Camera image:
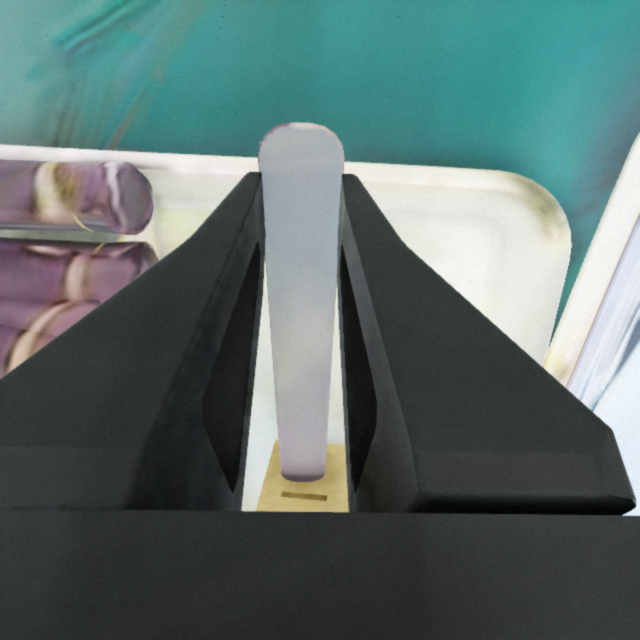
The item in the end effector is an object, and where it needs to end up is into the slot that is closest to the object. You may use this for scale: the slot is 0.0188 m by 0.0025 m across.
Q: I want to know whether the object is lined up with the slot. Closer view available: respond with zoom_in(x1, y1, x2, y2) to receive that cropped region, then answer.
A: zoom_in(200, 330, 400, 530)
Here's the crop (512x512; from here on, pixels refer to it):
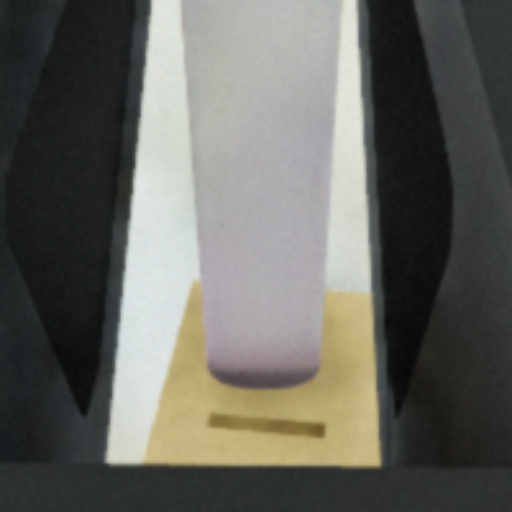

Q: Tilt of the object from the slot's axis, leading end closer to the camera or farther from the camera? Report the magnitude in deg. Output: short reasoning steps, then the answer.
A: If it were straight, the object would be seen about 35° from end-on
It's seen about 26° from end-on
Its tail end leans 35 - 26 = 9° closer to the camera, so its leading end points farther from the camera
Final answer: Farther, 9 deg

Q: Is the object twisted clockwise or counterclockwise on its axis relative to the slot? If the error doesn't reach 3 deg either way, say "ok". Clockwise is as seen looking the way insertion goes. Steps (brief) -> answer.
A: Across its leading end, its midline runs from [226, 385] to [300, 386]
Matched to the slot, that would run from [227, 380] to [300, 391]
So it's rolled about 8° counterclockwise
Final answer: Counterclockwise

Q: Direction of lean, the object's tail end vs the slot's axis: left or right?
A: Right

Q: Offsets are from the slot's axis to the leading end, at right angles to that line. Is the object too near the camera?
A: No

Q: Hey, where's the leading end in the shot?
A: [263, 386]

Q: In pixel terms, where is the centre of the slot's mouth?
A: [265, 425]

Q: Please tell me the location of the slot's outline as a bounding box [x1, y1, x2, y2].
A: [205, 412, 326, 438]

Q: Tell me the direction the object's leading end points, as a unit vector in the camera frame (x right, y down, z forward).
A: [-0.02, 0.69, 0.72]

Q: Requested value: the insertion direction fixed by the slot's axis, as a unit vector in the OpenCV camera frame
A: [0.07, 0.79, 0.61]

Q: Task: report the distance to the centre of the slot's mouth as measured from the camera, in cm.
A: 21.1 cm

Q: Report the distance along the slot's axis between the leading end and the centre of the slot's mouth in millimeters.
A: 1.9 mm

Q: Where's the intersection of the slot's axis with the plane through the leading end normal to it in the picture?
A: [264, 418]

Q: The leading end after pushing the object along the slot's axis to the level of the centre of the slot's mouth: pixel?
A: [264, 393]
